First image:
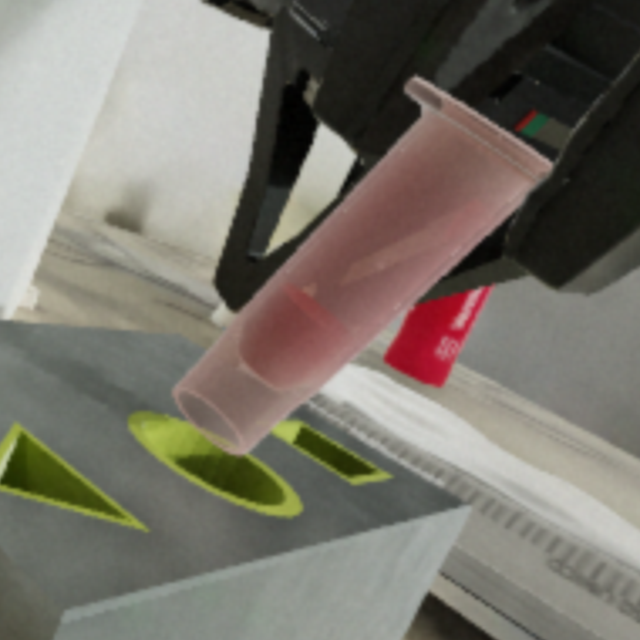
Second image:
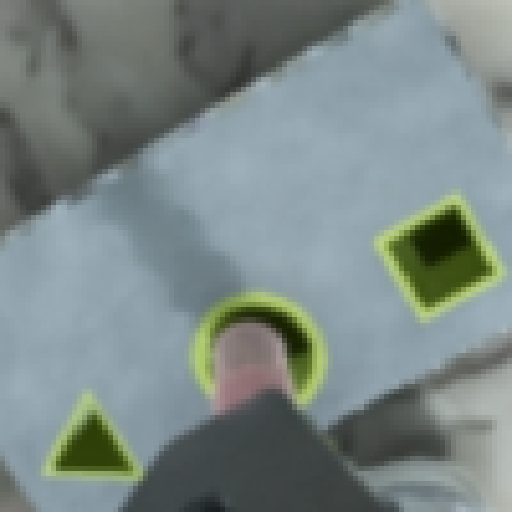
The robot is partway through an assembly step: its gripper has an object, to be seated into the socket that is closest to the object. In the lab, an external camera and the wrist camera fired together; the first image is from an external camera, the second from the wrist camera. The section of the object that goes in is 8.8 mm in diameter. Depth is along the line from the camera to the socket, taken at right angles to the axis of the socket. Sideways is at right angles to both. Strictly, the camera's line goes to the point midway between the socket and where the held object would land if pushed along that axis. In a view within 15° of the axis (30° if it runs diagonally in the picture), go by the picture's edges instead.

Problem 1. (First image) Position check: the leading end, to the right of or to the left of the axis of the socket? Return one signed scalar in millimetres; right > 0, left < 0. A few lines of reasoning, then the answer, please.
Leading end at [209, 419], socket at [212, 460]
Gap along the axis ≈ 2.8 mm
Pushed straight in, it lands at [195, 447]
Its miss has a component of 20.0 px left
Scale that way ≈ 12.57 px/mm
Offset = 20.0 / 12.57 = 1.6 mm
So: -1.6
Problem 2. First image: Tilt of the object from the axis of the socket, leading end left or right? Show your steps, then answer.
Leading end at [209, 419]
30 mm back along its center line: [470, 158]
If it were straight, that would be at [357, 104]
The difference has a component of 124.5 px right
At about 14.28 px/mm, that's 124.5 / 14.28 = 8.7 mm
Its rear end leans asin(8.7 / 30) = 17° that way, so its leading end points left
So: Left
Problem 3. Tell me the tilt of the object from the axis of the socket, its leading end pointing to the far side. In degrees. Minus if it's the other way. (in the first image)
5
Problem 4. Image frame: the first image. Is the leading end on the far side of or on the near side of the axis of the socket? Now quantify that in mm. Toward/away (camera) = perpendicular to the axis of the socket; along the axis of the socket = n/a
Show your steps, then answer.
The first image: leading end at [209, 419], socket at [212, 460]
The second image: leading end at [248, 351], socket at [258, 358]
Let g be the gap along the axis, d the offset away from the first image's camera, and s the offset to the right in the first image
s ≈ -1.6 mm
In the first image it looks 3.0 mm out along the axis: 0.95 g + 0.3 d = 3.0
In the second image it looks -0.3 mm out along the axis: 0.35 g - 0.91 d + 0.22 s = -0.3
Solving: g = 2.8 mm, d = 1.0 mm
So: Far side, 1.0 mm
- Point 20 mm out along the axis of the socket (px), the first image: [310, 253]
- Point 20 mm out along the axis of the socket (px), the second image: [231, 422]
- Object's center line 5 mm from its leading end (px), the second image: [251, 375]
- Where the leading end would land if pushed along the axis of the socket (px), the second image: [252, 343]
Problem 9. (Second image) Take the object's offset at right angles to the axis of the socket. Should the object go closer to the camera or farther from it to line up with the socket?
Farther
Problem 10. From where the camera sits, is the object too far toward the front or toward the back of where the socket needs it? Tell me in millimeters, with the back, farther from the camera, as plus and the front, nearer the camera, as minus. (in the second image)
-1.3 mm
